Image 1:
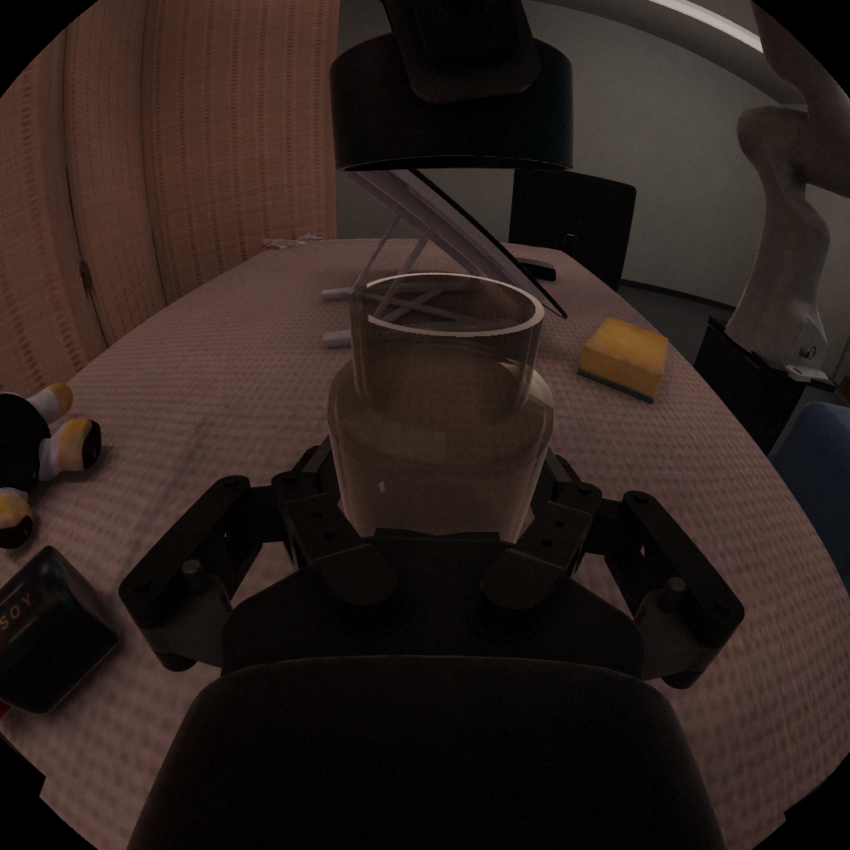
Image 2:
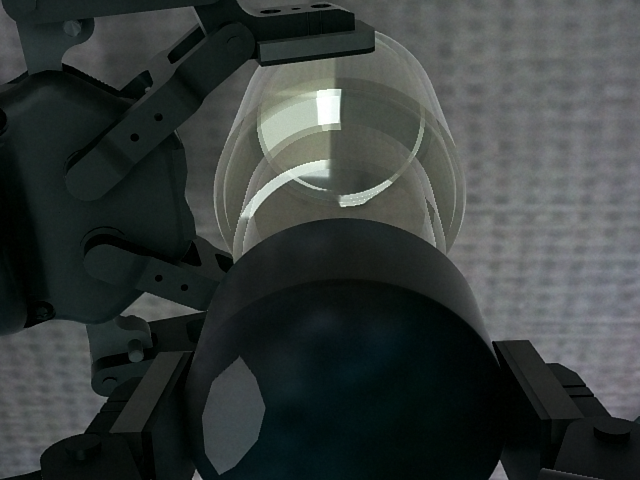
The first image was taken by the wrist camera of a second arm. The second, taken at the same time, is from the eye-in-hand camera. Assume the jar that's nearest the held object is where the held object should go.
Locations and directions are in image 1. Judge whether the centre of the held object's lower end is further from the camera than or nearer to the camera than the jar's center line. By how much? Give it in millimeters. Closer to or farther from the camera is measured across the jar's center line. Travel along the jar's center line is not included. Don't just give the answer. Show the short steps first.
Image 1: leading end at (454, 163), jar at (446, 296)
Image 2: leading end at (343, 345), jar at (339, 258)
Let g be the gap along the axis, d the offset away from image 1's camera, and s the offset to the right in image 1
s ≈ 0.4 mm
In image 1 it looks 36.1 mm out along the axis: 0.95 g + 0.31 d = 36.1
In image 2 it looks 0.9 mm across the axis (right is positive): 1.0 d + 0.01 s = 0.9
Solving: g = 37.7 mm, d = 0.9 mm
Answer: 0.9 mm further

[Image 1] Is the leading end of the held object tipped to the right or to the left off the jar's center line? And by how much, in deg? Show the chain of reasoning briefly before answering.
Leading end at (454, 163)
10 mm back along its center line: (453, 127)
If it were straight, that would be at (456, 127)
The difference has a component of 2.6 px to the left
At about 3.99 px/mm, that's 2.6 / 3.99 = 0.7 mm
Its back end leans asin(0.7 / 10) = 4° that way, so its leading end points to the right
Answer: 4 deg right
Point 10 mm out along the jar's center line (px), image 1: (448, 262)
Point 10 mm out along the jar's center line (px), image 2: (339, 278)
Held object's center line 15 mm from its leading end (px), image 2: (344, 386)
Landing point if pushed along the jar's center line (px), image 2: (342, 259)
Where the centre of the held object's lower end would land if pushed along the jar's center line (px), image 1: (448, 295)

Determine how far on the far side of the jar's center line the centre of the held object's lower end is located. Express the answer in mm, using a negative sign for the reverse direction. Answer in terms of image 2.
0.4
